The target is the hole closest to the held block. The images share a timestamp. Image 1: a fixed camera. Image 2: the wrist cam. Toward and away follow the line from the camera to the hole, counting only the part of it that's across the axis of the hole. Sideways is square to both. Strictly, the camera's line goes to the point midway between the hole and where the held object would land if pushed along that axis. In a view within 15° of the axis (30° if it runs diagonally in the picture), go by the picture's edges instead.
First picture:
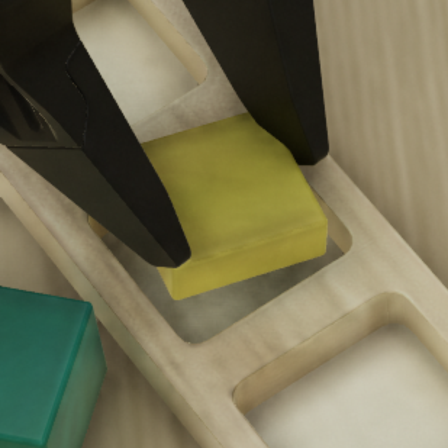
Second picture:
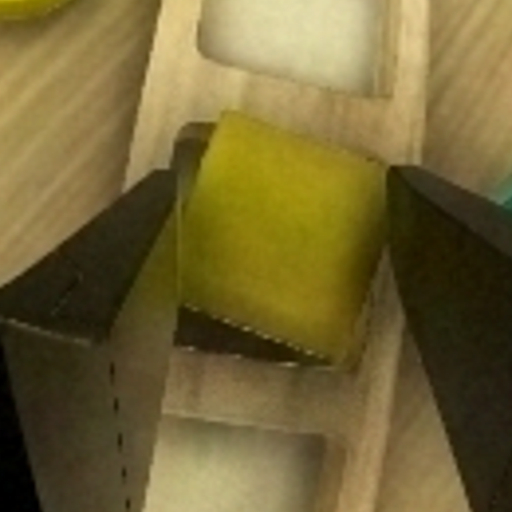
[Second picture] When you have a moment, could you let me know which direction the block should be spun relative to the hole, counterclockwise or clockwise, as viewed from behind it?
Counterclockwise

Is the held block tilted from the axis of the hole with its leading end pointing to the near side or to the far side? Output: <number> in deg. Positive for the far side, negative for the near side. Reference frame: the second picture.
7

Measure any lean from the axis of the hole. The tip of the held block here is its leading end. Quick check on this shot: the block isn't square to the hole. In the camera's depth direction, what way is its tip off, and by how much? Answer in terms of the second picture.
Away from the camera, 7°

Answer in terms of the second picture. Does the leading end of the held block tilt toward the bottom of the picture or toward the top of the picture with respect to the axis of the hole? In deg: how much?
4° down

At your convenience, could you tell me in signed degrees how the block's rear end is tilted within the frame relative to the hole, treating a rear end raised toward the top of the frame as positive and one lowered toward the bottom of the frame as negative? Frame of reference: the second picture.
+4°

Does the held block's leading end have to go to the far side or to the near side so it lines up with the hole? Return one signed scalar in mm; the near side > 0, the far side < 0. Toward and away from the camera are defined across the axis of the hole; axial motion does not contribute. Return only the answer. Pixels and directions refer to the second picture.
0

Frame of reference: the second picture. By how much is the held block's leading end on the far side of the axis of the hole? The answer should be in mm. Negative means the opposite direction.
0

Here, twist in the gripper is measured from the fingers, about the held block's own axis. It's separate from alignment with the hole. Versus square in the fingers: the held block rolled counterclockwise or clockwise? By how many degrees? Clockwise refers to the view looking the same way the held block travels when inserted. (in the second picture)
22° clockwise

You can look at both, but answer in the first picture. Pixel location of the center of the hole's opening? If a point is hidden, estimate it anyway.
[219, 228]

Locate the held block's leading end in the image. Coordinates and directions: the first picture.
[220, 220]

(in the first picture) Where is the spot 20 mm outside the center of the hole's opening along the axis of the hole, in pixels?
[209, 170]

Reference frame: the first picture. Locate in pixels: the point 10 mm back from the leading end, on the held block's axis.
[221, 187]

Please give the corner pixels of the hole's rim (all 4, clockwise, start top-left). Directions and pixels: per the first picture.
[78, 212], [247, 111], [361, 244], [190, 351]

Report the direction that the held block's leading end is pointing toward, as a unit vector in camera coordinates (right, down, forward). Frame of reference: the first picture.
[-0.07, 0.65, 0.75]

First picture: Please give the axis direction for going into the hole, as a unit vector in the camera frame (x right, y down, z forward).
[0.03, 0.57, 0.82]

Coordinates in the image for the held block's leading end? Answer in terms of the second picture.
[276, 240]

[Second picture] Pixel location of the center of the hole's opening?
[271, 247]

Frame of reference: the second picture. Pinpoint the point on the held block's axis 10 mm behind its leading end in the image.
[282, 232]

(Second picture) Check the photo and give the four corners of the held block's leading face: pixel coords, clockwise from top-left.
[222, 123], [392, 187], [330, 360], [152, 292]

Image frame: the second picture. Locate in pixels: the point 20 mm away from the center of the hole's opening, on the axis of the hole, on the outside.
[303, 231]

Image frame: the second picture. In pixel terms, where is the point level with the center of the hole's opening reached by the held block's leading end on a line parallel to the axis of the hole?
[271, 242]

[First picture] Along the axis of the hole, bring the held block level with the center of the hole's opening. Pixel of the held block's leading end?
[222, 230]

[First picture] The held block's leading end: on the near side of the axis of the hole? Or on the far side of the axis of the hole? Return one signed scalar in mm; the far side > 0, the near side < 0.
-1

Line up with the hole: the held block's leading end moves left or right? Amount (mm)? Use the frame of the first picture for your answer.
0 mm
